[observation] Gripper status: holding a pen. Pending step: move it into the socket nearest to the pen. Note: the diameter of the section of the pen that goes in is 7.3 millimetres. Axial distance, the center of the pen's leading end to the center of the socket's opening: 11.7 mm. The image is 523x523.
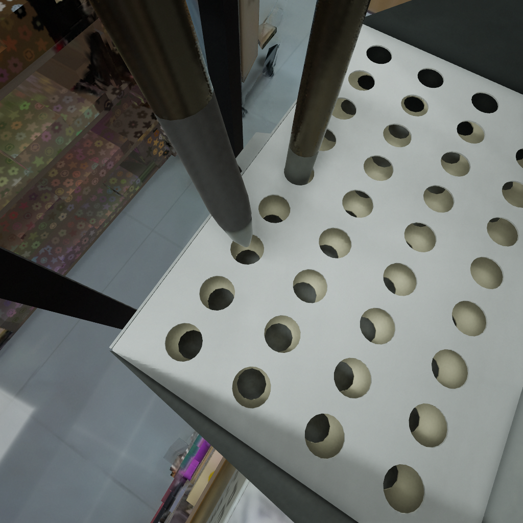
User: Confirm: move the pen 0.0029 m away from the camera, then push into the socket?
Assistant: No. Tilt the pen's top 11° right and 9° towards the camera, pivoting on its lower end. Then make that move, and guide it straight in.
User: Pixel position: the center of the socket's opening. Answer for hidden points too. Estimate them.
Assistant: (247, 248)
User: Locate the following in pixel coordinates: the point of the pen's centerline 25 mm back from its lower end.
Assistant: (224, 192)
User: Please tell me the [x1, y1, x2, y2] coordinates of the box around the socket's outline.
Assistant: [230, 232, 264, 264]
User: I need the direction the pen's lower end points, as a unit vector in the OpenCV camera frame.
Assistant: [0.17, 0.44, 0.88]
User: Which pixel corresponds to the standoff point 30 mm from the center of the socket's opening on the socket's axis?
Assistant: (245, 207)
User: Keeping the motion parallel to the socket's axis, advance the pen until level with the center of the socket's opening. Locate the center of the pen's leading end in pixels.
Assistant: (246, 256)
